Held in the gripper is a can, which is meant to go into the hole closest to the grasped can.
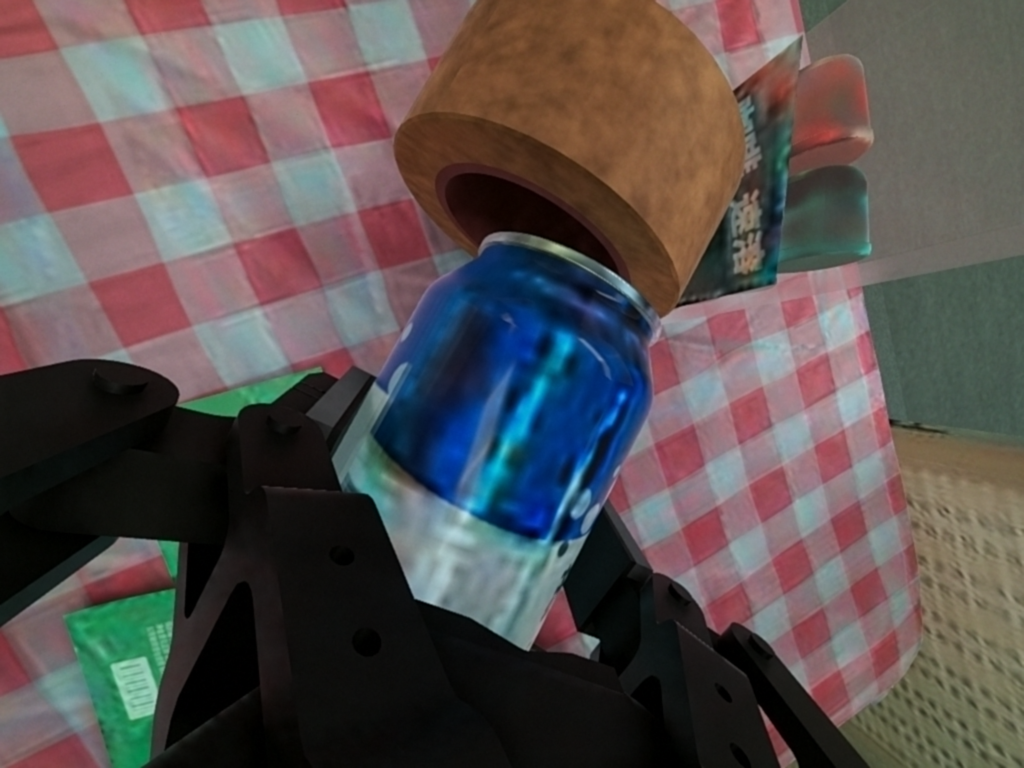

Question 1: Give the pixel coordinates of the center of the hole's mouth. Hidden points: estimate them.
(530, 246)
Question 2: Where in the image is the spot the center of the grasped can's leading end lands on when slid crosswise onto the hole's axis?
(505, 290)
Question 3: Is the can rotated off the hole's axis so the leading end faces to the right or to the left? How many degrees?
1° left
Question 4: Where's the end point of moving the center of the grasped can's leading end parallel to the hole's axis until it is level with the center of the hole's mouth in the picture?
(599, 237)
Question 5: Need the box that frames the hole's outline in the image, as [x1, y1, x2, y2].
[445, 173, 619, 299]
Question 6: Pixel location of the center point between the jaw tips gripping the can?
(469, 459)
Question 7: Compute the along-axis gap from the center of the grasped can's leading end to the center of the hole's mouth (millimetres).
18
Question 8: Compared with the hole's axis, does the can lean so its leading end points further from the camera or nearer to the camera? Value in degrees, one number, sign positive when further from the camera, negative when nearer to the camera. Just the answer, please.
0
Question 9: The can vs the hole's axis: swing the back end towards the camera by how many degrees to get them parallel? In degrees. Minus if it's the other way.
0
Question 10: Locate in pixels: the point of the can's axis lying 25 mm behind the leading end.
(526, 372)
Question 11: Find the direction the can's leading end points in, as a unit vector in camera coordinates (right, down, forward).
[0.47, -0.88, 0.06]
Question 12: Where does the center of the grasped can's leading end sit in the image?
(568, 293)
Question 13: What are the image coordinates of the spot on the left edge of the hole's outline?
(445, 196)
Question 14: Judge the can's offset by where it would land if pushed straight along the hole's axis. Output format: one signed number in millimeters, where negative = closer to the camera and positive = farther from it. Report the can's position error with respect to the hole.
-31
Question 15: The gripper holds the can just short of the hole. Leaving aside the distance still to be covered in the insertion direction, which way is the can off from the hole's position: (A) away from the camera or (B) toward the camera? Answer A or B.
B
